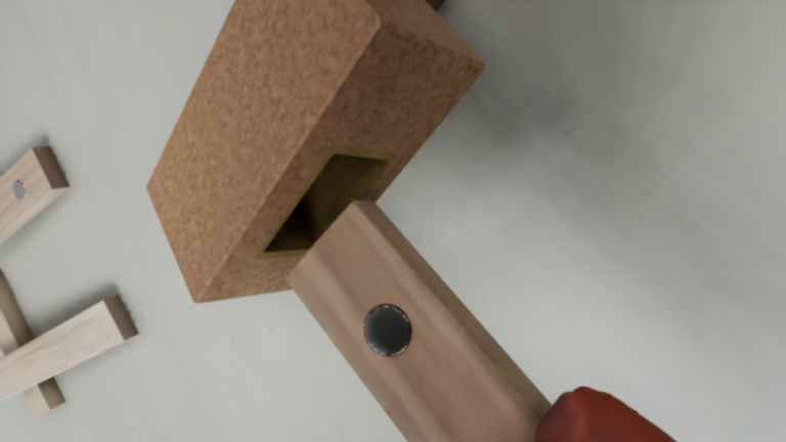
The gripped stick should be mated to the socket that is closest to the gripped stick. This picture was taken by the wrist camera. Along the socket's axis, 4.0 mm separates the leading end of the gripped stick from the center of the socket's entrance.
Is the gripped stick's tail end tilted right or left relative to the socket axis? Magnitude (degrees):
Right, 7.9 degrees

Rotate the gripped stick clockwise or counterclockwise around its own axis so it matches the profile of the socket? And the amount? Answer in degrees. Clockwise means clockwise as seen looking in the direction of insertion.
Counterclockwise, 12.7 degrees

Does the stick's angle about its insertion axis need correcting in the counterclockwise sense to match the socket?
Yes.

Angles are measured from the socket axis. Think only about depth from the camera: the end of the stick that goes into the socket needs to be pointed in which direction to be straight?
Away from the camera

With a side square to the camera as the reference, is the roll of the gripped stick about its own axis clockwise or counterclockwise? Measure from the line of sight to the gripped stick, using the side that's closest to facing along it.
Counterclockwise

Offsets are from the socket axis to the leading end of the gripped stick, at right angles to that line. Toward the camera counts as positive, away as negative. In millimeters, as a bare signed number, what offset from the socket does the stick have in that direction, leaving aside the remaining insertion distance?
-2

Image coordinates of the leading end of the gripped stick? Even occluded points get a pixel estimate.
[328, 238]

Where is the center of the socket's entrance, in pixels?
[325, 207]

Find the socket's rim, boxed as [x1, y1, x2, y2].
[263, 153, 388, 252]

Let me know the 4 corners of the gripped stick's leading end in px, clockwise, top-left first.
[352, 198], [374, 200], [307, 273], [282, 277]

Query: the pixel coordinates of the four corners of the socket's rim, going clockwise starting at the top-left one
[333, 153], [388, 160], [318, 248], [263, 252]

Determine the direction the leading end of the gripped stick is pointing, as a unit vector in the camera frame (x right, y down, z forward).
[-0.63, -0.72, 0.29]

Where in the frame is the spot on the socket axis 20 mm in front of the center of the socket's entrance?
[388, 310]

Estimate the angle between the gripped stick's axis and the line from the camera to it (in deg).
70.2 degrees

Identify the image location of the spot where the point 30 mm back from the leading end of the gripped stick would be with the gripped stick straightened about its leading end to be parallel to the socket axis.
[429, 408]

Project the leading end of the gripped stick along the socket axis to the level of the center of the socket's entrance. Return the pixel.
[317, 220]
